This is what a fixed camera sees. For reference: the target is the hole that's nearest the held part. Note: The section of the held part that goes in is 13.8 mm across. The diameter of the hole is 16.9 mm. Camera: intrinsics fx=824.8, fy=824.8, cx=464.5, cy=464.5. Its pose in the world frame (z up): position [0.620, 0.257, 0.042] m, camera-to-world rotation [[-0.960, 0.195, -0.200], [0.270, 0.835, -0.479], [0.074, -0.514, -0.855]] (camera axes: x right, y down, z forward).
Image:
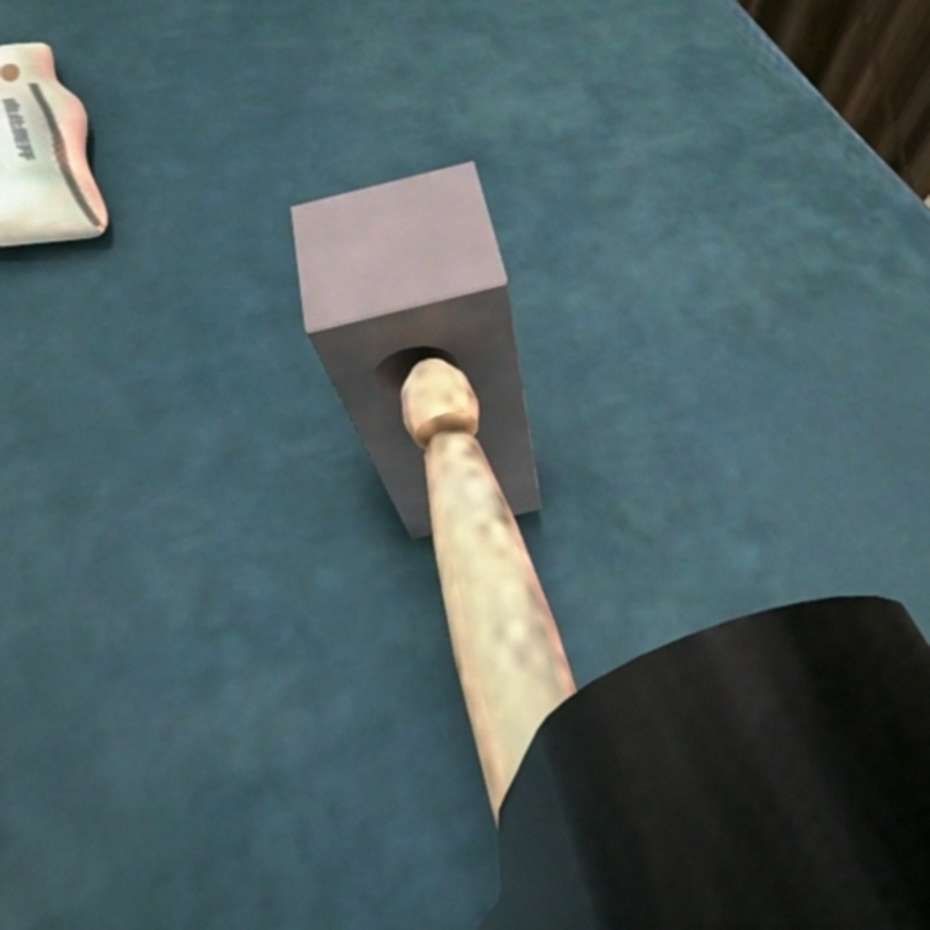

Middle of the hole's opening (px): (416, 374)
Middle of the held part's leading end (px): (427, 364)
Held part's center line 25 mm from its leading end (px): (458, 473)
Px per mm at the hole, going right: 5.1
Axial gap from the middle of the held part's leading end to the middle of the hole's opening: 2.1 mm
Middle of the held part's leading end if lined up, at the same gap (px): (417, 382)
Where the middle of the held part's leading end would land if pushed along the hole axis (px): (425, 355)
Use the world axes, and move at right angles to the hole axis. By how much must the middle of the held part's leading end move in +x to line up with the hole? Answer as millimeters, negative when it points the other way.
1.7
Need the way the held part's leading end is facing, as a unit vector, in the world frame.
[-0.04, -1.00, -0.04]
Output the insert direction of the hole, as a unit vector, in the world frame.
[-0.09, -1.00, 0.00]
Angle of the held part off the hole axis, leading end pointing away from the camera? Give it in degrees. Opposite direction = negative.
2
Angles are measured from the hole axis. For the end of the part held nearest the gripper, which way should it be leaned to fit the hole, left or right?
left
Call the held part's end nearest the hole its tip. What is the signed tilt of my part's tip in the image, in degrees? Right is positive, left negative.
-3°
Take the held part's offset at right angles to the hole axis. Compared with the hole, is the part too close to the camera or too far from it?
Too close
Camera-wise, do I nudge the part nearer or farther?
farther
